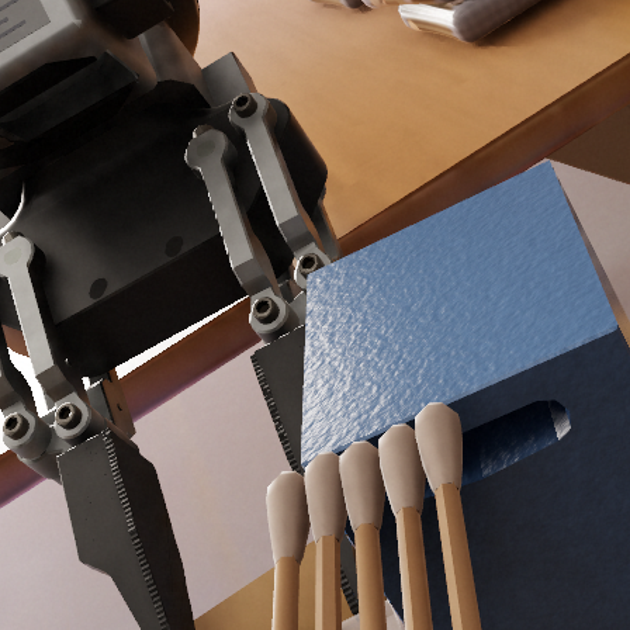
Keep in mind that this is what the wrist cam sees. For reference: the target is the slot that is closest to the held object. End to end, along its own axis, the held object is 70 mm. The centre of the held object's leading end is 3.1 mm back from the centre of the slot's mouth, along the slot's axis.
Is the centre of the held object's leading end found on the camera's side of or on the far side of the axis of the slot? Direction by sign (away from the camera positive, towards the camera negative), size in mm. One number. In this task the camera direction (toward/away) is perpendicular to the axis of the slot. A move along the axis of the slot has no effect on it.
-4.7

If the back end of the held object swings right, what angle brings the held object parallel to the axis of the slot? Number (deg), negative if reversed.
0

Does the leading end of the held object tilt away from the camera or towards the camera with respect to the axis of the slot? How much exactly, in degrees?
0 deg
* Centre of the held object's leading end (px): (365, 444)
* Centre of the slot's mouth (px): (474, 455)
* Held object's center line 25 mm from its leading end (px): (374, 612)
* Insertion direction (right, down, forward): [0.02, -0.41, 0.91]
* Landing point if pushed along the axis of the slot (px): (364, 427)
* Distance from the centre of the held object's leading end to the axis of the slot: 11.9 mm
